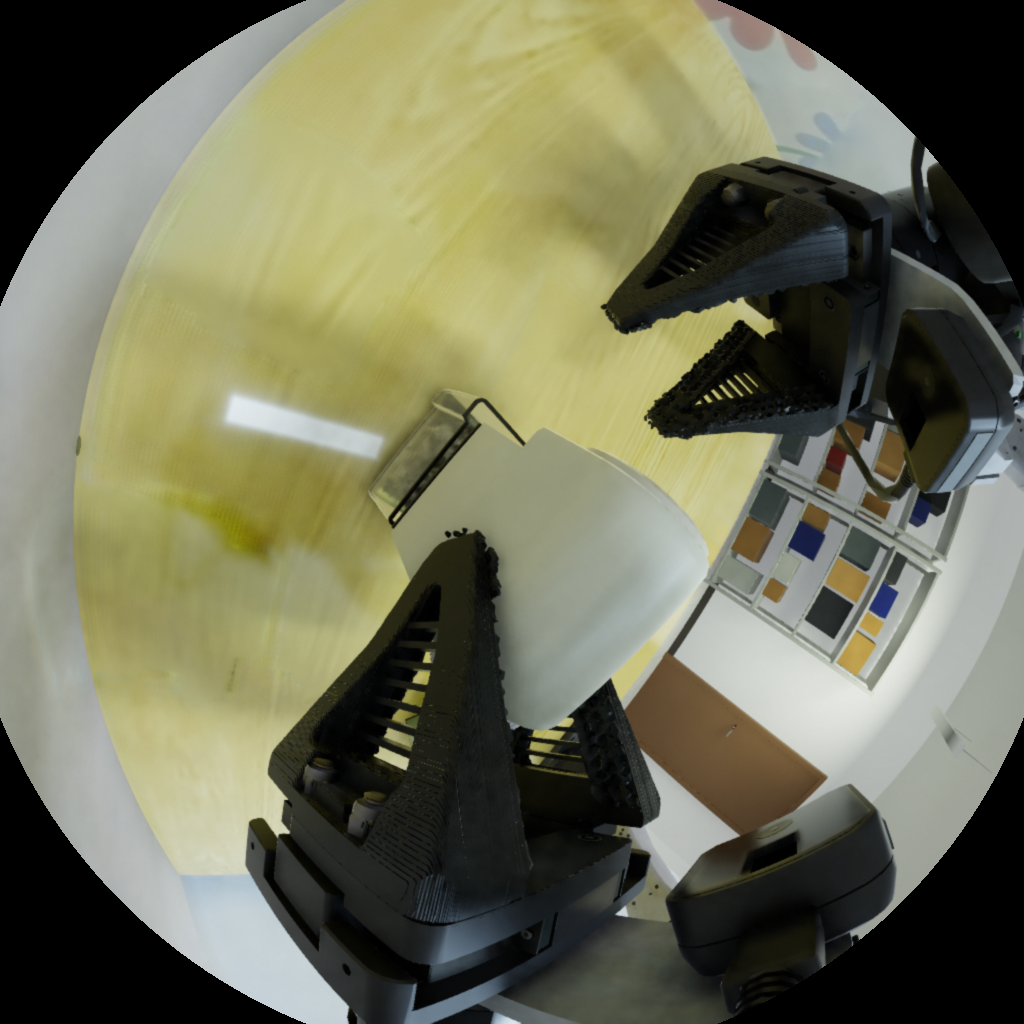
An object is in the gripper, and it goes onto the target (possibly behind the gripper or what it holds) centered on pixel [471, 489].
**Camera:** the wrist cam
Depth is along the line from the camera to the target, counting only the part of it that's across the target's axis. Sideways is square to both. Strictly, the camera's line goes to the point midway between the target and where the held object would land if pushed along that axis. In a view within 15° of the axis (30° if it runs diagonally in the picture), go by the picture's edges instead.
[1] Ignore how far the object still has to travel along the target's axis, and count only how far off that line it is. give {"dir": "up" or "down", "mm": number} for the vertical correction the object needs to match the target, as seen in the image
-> {"dir": "up", "mm": 4.1}
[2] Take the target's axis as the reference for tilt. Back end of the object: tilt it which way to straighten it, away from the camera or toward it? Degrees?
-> Away from the camera, 6°
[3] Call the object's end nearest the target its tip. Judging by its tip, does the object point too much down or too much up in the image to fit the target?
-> up
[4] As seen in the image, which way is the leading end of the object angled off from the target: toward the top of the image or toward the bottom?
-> top
